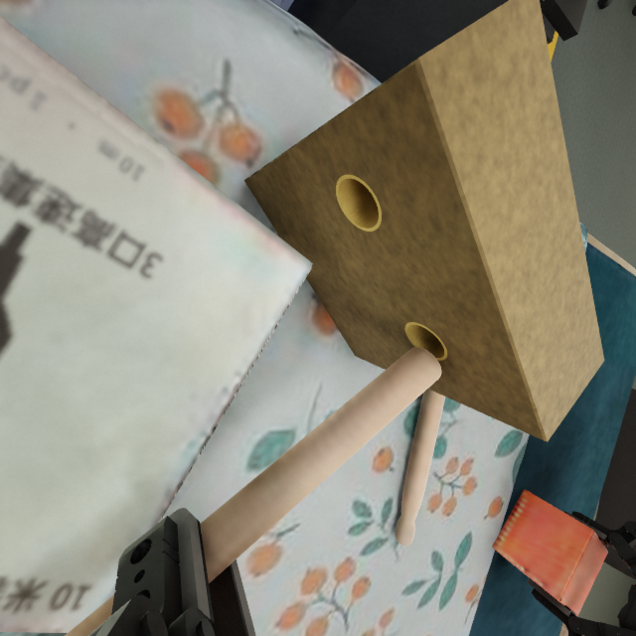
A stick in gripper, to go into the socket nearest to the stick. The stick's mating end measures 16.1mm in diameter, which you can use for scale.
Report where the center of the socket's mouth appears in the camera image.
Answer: (425, 341)
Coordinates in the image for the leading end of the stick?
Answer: (431, 358)
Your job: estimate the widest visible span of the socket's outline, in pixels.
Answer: 46 px
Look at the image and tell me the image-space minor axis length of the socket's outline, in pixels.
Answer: 20 px
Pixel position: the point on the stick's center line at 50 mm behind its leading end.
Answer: (340, 436)
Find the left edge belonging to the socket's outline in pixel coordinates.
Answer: (408, 326)
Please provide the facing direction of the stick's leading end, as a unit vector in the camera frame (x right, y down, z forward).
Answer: [0.78, -0.56, 0.27]
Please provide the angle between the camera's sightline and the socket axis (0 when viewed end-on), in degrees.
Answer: 63 degrees
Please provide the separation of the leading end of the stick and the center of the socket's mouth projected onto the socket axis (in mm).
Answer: 2.1 mm
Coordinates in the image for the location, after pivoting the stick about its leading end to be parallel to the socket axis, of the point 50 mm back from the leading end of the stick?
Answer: (348, 446)
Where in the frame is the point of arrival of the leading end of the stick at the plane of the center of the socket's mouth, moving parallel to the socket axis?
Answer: (434, 354)
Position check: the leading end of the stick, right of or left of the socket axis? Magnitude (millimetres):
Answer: Right, 6.3 mm
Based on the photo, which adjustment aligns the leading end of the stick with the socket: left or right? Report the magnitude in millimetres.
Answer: Left, 6.3 mm
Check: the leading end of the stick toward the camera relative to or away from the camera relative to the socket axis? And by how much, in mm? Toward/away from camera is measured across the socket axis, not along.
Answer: Away, 3.9 mm
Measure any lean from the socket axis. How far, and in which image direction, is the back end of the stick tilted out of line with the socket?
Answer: 6° to the left
